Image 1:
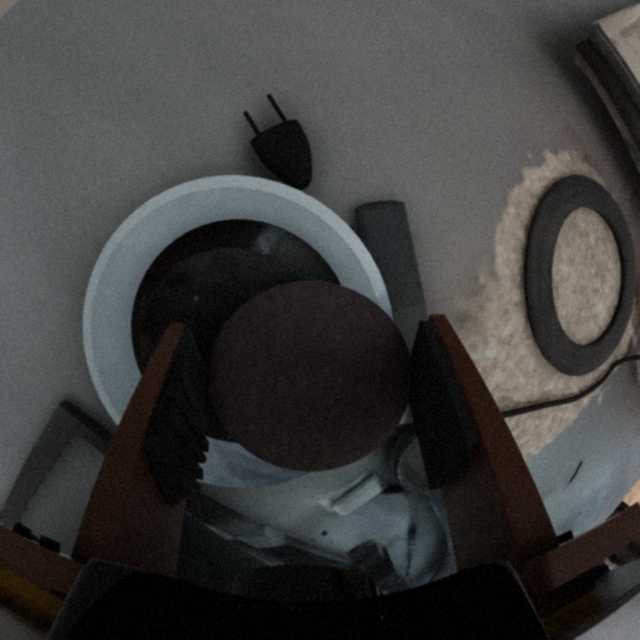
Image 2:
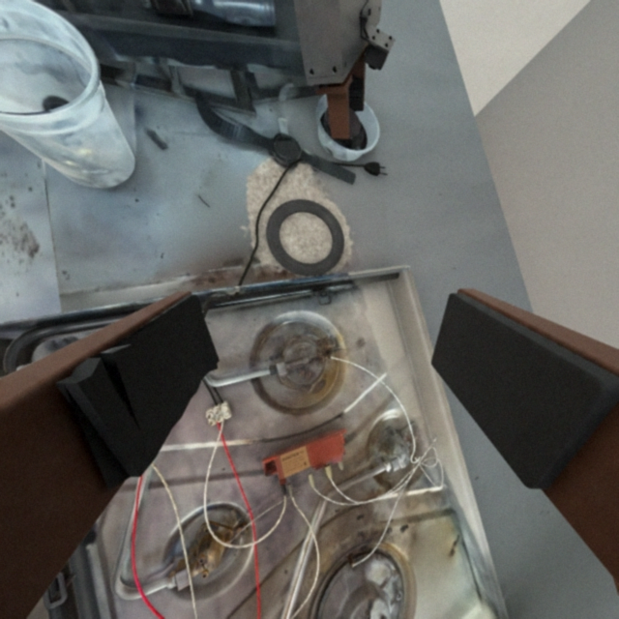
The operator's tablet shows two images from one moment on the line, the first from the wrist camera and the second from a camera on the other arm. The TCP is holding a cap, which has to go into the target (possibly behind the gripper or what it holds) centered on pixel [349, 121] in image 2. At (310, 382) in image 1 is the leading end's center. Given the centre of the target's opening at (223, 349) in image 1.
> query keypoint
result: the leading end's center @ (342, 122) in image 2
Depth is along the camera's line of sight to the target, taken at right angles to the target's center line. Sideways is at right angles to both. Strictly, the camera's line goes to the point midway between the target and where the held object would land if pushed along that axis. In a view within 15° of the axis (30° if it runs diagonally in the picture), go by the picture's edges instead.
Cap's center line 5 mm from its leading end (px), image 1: (310, 389)
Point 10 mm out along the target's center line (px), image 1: (216, 358)
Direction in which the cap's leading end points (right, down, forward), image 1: [-0.03, -0.17, 0.99]
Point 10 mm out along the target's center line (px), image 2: (352, 115)
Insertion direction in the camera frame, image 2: [-0.26, 0.13, 0.96]
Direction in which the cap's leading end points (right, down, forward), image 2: [-0.28, 0.19, 0.94]
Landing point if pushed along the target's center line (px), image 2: (339, 129)
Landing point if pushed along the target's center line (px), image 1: (307, 368)
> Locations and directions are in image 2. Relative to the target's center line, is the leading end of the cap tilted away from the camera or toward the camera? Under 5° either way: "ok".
ok
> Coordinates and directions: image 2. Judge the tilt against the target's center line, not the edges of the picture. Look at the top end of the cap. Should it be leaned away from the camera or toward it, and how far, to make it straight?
Toward the camera, 3.8 degrees
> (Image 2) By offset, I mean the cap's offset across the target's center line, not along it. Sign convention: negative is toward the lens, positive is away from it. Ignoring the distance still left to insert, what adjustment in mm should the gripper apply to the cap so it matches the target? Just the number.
26.5
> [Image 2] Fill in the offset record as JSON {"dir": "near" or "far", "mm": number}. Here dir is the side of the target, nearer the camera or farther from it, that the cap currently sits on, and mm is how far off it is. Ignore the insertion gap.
{"dir": "near", "mm": 26.5}
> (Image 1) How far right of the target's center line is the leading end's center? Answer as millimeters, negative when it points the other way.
28.1
